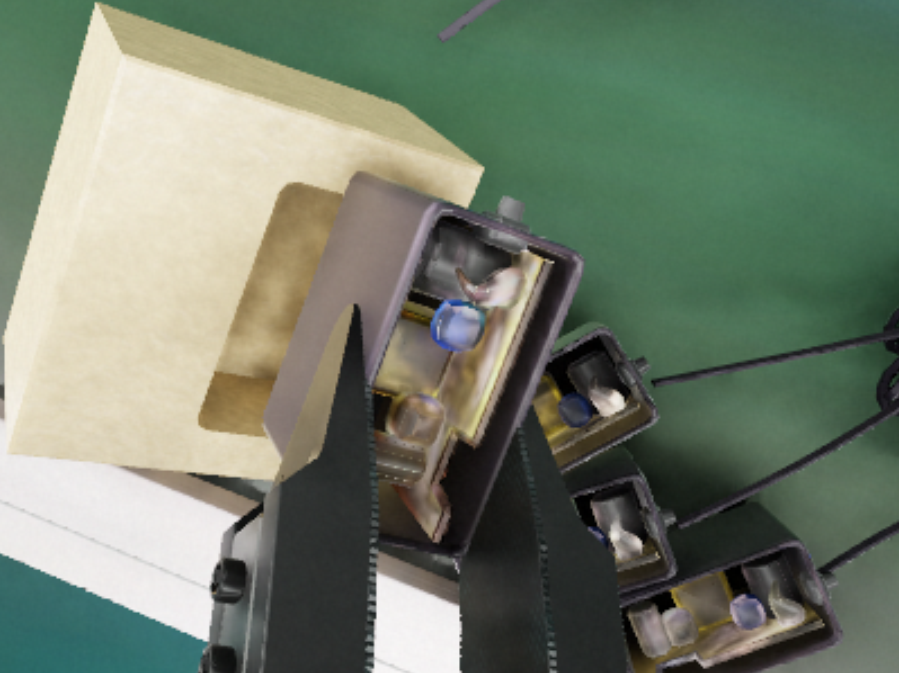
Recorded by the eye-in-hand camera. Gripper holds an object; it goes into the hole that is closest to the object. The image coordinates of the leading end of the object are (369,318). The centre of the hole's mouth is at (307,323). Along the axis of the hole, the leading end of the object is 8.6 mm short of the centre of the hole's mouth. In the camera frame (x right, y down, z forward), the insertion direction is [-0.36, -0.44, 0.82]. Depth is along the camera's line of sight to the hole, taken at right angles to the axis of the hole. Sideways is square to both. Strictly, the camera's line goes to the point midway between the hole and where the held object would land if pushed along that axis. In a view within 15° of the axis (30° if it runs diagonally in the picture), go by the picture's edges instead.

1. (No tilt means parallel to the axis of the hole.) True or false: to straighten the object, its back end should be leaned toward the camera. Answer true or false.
false
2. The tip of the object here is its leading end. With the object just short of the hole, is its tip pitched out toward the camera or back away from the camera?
Back away from the camera
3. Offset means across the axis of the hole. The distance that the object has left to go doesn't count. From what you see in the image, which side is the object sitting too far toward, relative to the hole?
The right
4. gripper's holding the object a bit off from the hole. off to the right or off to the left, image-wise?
to the right
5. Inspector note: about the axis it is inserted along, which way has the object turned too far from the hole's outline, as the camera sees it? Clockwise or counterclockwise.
clockwise
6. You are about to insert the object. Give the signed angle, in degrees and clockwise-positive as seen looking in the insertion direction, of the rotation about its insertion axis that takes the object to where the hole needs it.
-3°
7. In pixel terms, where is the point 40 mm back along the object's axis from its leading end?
(454,391)
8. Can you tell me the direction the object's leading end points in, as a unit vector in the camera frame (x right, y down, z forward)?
[-0.33, -0.23, 0.92]
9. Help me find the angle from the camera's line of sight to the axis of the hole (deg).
33 degrees
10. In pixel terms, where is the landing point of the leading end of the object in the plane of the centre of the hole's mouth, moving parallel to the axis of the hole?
(354,297)
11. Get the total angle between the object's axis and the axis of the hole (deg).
13 degrees
